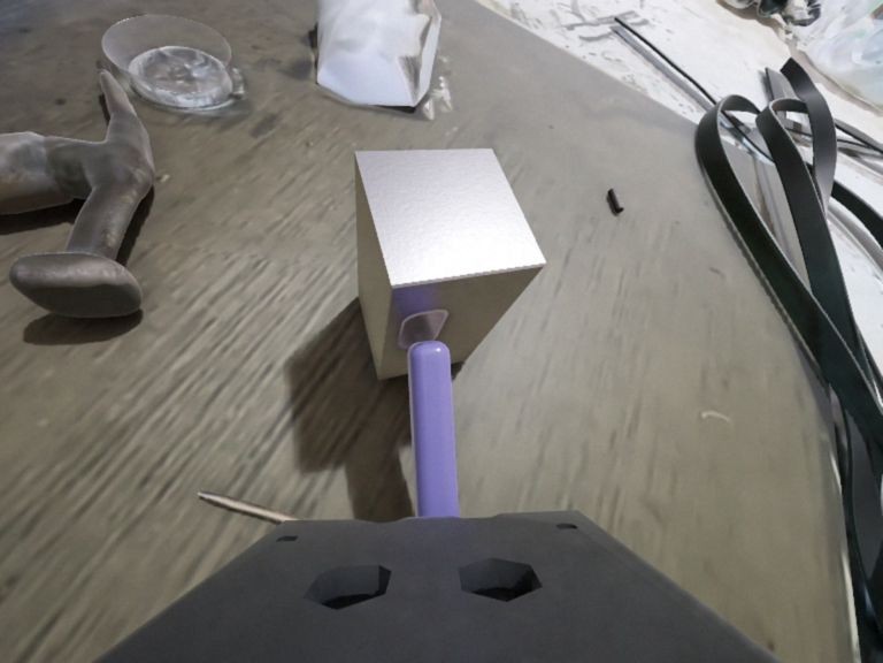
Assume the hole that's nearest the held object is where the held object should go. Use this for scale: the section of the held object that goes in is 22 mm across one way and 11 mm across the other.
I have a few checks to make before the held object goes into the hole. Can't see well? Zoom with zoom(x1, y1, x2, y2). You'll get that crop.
zoom(320, 250, 620, 550)
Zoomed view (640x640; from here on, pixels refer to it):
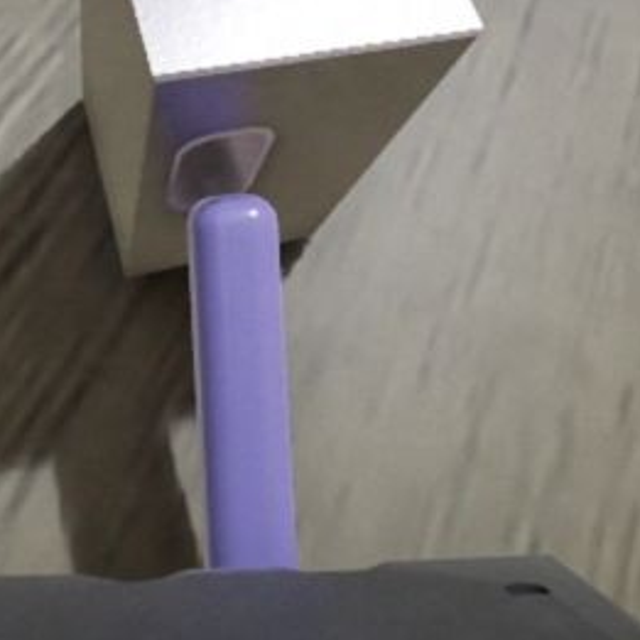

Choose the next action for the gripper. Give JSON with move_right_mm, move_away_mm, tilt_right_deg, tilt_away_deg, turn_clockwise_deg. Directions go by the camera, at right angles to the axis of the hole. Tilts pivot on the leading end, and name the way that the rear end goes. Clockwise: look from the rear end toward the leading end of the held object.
{"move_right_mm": -0.7, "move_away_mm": 0.5, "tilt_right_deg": 13, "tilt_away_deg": -19, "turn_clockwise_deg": 7}

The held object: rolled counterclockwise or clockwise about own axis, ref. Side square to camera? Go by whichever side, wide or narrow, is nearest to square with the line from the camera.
Clockwise

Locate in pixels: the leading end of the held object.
x=227, y=195

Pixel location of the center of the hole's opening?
x=215, y=173

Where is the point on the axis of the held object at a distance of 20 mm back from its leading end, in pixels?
x=235, y=341

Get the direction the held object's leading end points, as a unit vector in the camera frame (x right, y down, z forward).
[-0.05, -1.00, 0.04]

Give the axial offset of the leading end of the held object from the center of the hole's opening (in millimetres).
3.9 mm

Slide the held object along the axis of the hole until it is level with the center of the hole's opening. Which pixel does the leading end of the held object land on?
x=220, y=170
